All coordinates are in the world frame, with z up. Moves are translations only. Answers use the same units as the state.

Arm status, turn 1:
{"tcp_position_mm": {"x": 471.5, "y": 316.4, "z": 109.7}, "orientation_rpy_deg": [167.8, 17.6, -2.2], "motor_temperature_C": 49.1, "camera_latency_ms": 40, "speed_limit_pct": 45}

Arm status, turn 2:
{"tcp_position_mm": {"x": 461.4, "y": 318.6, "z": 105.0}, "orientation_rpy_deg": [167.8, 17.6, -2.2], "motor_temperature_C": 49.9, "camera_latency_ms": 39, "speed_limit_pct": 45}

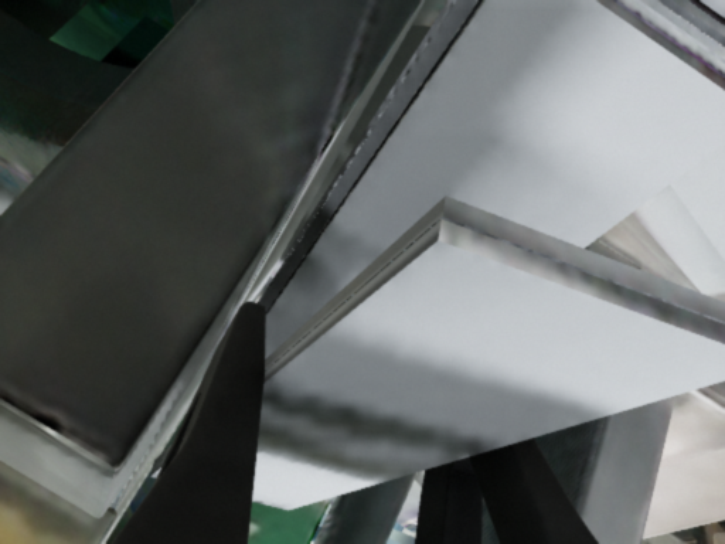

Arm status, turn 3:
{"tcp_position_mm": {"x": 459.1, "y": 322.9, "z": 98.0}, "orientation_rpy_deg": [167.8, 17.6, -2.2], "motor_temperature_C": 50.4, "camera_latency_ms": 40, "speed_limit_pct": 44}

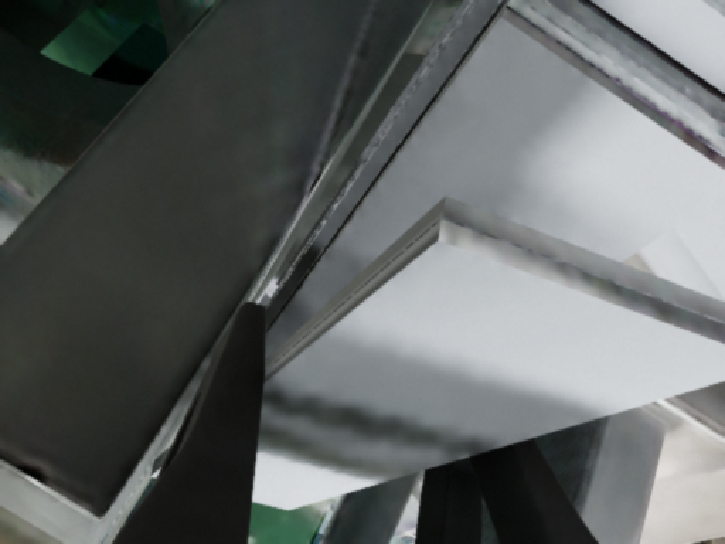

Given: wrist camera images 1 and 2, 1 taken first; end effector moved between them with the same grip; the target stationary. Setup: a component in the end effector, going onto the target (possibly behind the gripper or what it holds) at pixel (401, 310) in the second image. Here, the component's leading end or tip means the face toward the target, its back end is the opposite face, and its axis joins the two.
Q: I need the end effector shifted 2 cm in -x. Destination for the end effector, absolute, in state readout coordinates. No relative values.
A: {"x": 439.1, "y": 322.9, "z": 98.0}

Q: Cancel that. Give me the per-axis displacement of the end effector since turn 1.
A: {"x": -12.4, "y": 6.5, "z": -11.7}

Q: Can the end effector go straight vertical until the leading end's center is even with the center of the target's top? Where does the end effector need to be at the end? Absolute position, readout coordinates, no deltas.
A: {"x": 459.1, "y": 322.9, "z": 69.9}
